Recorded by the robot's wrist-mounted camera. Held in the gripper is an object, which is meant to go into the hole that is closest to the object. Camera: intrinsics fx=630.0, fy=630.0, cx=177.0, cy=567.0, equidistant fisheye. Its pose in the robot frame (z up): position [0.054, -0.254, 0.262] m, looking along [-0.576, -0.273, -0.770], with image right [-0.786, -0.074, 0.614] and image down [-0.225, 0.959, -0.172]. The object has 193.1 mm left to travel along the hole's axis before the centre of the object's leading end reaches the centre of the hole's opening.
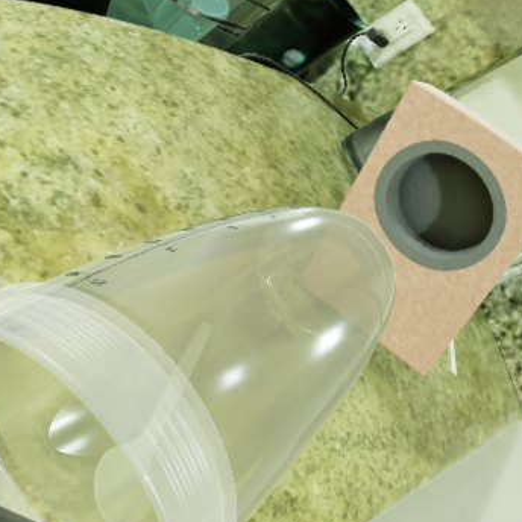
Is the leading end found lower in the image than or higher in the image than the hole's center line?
Lower

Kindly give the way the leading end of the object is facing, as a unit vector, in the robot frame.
[-0.63, -0.78, 0.04]

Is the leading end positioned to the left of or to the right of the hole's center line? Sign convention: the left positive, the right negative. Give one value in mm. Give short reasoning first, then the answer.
Leading end at (330, 274), hole at (438, 206)
Gap along the axis ≈ 193.1 mm
Pushed straight in, it lands at (429, 214)
Its miss has a component of 8.3 px to the left
Scale that way ≈ 1.38 px/mm
Offset = 8.3 / 1.38 = 6.0 mm
Final answer: 6.0

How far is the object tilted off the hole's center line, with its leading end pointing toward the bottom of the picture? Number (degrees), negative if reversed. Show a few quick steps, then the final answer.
Leading end at (330, 274)
50 mm back along its center line: (280, 308)
If it were straight, that would be at (283, 305)
The difference has a component of 4.2 px toward the bottom of the picture
At about 2.28 px/mm, that's 4.2 / 2.28 = 1.8 mm
Its tail end leans asin(1.8 / 50) = 2° that way, so its leading end points toward the top of the picture
Final answer: -2

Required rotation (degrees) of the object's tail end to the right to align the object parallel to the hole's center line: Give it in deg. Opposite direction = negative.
1

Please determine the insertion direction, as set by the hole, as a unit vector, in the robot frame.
[-0.64, -0.77, 0.00]

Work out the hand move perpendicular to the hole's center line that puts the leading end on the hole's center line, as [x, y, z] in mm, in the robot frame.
[1.6, -1.3, 10.0]

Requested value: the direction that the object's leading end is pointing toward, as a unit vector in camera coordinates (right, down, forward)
[0.58, -0.61, 0.54]

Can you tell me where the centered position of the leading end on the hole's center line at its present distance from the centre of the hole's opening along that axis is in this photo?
(344, 261)
